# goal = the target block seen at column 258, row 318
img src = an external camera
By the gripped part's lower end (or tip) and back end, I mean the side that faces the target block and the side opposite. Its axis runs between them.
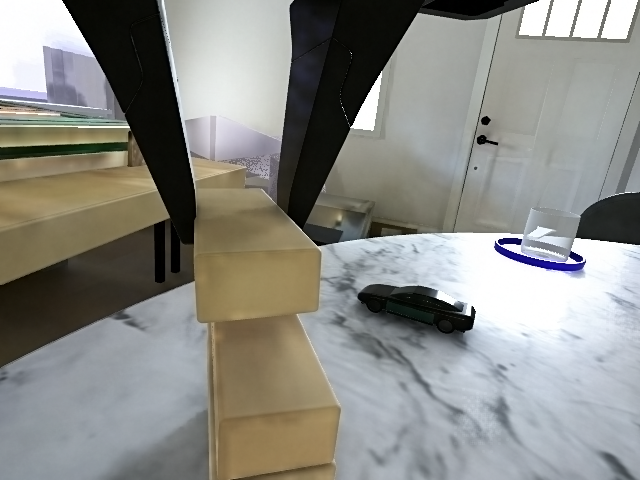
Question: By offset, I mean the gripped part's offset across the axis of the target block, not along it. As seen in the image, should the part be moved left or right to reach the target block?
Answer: Right
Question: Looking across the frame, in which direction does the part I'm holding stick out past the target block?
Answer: To the left.
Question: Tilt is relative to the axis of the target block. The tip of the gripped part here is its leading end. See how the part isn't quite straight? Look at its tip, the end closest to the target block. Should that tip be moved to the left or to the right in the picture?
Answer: Left
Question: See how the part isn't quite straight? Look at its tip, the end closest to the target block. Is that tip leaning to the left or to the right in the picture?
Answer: Right
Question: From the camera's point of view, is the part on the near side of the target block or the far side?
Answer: The far side.
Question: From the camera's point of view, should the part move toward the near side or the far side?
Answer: Toward the near side.
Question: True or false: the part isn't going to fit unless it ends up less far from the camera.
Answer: True
